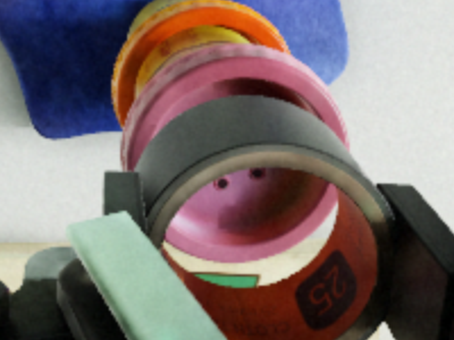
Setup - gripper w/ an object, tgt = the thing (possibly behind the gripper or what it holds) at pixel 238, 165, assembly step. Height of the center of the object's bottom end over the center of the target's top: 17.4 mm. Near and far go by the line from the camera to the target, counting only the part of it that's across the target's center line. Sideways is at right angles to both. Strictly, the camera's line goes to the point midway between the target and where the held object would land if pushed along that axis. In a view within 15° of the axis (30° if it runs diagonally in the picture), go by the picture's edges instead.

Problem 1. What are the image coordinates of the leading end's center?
[243, 203]

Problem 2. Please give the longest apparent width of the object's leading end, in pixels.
230 px

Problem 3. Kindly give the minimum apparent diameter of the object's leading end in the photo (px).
209 px

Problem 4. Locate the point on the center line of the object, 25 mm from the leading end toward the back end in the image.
[267, 264]

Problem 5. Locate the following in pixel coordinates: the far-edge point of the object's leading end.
[286, 297]

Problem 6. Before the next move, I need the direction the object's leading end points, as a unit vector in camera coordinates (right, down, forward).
[0.03, -0.26, 0.96]

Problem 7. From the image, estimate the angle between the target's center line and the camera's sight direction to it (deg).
25°

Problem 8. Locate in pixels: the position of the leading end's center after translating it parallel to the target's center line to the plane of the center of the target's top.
[228, 169]

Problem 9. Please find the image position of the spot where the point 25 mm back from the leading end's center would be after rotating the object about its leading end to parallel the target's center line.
[270, 265]
